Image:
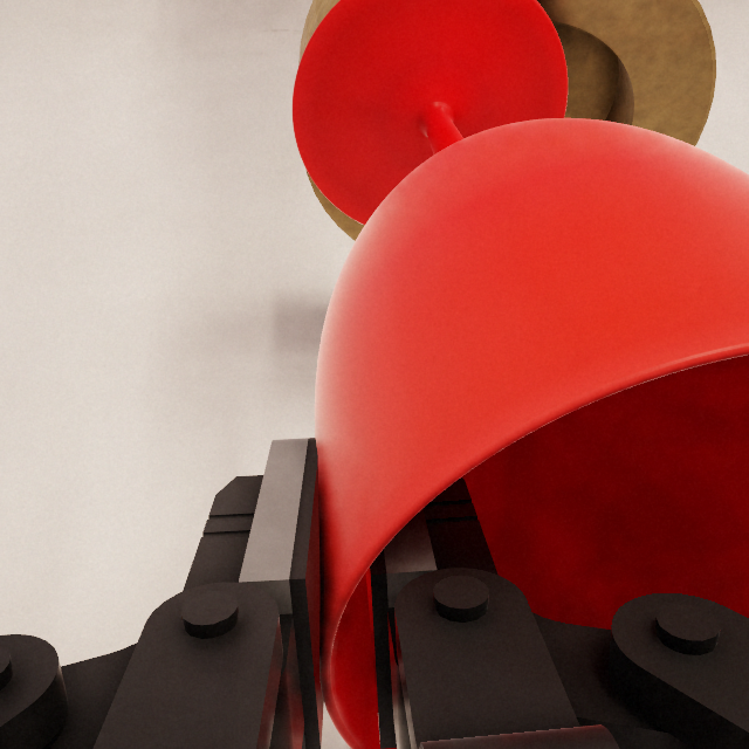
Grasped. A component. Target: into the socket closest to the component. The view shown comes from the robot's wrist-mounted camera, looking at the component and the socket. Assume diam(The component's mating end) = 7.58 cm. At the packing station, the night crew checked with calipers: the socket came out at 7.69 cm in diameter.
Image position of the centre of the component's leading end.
(430, 110)

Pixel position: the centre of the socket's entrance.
(505, 138)

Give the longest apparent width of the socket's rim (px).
262

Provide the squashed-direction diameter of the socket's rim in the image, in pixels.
200

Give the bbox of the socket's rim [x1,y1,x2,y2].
[380, 20, 633, 230]

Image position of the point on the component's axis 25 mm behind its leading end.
(448, 145)

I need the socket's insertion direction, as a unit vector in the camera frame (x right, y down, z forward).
[-0.08, -0.81, 0.58]

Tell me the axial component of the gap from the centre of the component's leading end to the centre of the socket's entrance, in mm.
12

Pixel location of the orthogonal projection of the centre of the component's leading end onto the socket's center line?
(512, 163)

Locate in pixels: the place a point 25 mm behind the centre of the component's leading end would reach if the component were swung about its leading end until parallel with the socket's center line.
(442, 170)

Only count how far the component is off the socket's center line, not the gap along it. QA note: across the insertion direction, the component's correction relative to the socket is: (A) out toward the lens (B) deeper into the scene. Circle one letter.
B

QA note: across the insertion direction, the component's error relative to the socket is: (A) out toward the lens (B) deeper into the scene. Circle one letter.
A

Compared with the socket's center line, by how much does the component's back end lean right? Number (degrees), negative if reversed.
+7

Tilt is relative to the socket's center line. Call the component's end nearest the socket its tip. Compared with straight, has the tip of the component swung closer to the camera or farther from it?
farther

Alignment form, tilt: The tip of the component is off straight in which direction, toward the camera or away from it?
The tip is off straight by 15° away from the camera.
